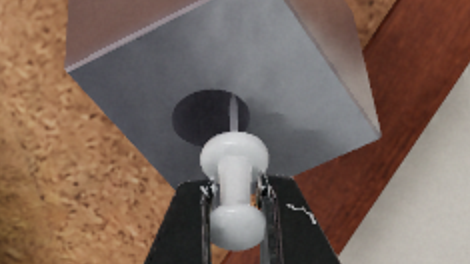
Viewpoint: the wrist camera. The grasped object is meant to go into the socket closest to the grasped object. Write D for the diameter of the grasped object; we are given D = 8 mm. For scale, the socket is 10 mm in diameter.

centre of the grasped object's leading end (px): (233, 92)
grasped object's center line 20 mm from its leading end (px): (235, 208)
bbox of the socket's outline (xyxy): [171, 89, 249, 146]
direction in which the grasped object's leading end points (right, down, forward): [0.00, -0.68, 0.73]

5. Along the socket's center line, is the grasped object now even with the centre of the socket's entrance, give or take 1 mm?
yes
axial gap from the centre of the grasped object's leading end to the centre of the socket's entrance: 0.0 mm
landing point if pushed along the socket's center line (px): (233, 92)
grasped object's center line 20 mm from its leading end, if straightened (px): (245, 211)

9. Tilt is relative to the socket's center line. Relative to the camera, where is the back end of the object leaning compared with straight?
Toward the camera

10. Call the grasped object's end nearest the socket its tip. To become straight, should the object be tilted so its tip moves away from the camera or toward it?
It should be tilted so its tip moves toward the camera.

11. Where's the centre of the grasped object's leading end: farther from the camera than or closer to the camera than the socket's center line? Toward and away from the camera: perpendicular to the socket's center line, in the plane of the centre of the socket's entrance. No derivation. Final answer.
closer

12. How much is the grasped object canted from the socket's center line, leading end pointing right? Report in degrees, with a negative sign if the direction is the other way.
3

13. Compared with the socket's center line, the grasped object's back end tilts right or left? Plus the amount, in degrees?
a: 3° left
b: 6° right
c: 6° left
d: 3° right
a

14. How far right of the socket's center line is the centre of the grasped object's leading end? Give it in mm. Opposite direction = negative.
3.1

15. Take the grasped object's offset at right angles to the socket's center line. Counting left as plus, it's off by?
-3.1 mm
